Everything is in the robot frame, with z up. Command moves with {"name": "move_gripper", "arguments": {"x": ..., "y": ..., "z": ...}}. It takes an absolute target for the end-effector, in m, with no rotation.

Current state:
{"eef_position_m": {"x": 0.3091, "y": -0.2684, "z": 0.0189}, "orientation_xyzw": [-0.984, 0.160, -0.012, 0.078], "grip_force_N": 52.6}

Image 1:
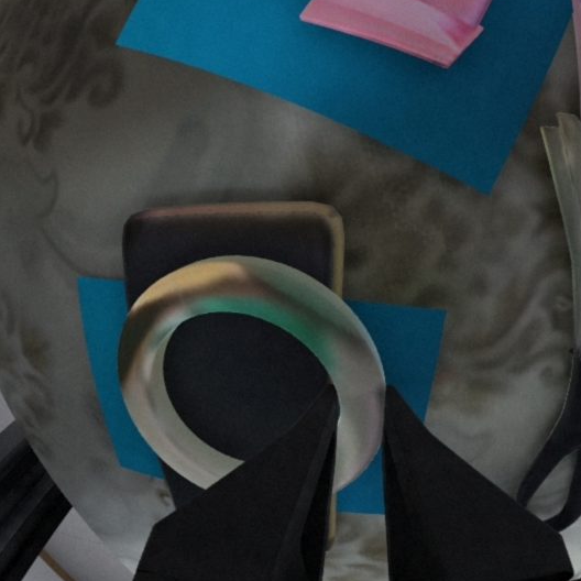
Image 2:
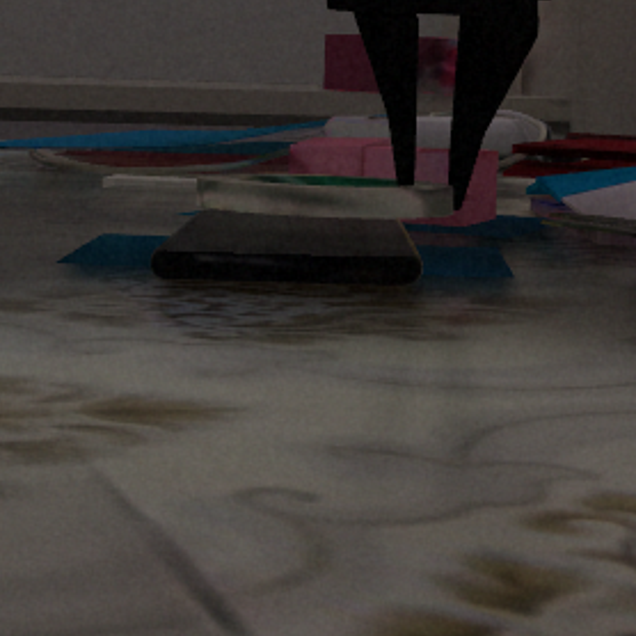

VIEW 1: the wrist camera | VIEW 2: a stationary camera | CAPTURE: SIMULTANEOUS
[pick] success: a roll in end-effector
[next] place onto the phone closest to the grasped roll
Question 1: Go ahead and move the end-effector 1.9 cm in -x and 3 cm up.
{"name": "move_gripper", "arguments": {"x": 0.2901, "y": -0.2684, "z": 0.0489}}
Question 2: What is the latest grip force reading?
52.6 N
